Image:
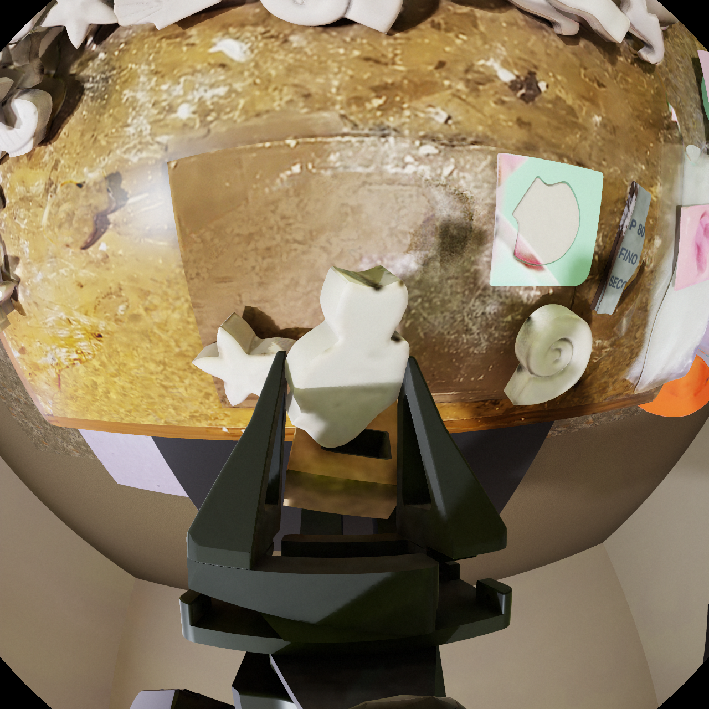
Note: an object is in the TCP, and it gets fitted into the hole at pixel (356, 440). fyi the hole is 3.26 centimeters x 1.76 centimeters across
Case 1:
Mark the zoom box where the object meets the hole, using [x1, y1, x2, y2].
[160, 270, 490, 600]
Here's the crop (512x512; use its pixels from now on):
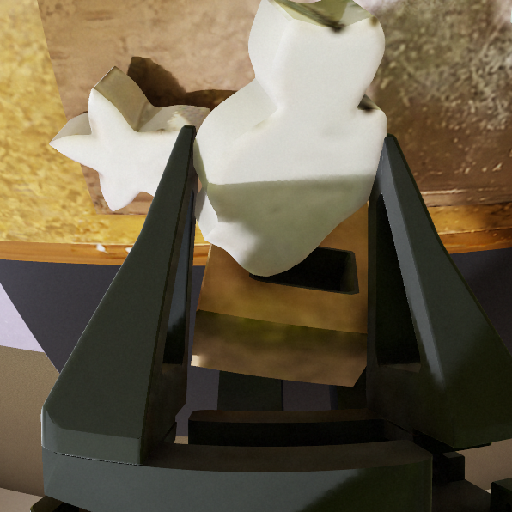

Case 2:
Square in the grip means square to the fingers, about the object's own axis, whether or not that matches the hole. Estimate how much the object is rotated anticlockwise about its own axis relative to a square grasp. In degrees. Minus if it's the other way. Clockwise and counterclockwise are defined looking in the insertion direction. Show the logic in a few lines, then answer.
Across its leading end, its midline runs from (246, 261) to (277, 256)
Square in the fingers, that would run from (245, 257) to (278, 260)
So it's rolled about 20° anticlockwise
Answer: +20

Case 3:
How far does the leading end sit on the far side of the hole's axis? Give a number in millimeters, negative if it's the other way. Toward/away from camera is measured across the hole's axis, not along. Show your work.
Leading end at (262, 259), hole at (304, 265)
Gap along the axis ≈ 4.0 mm
Pushed straight in, it lands at (260, 267)
Its miss has a component of 14.5 px nearer to the camera
Scale that way ≈ 2.33 px/mm
Offset = 14.5 / 2.33 = 6.2 mm
Answer: -6.2

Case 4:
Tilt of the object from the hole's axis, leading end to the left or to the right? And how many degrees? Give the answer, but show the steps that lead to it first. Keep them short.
Leading end at (262, 259)
50 mm back along its center line: (297, 125)
If it were straight, that would be at (295, 122)
The difference has a component of 3.0 px to the right
At about 4.12 px/mm, that's 3.0 / 4.12 = 0.7 mm
Its rear end leans asin(0.7 / 50) = 1° that way, so its leading end points to the left
Answer: 1° left

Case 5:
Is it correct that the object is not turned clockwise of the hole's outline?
Yes

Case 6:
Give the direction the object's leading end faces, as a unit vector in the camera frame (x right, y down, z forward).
[-0.22, 0.81, 0.55]
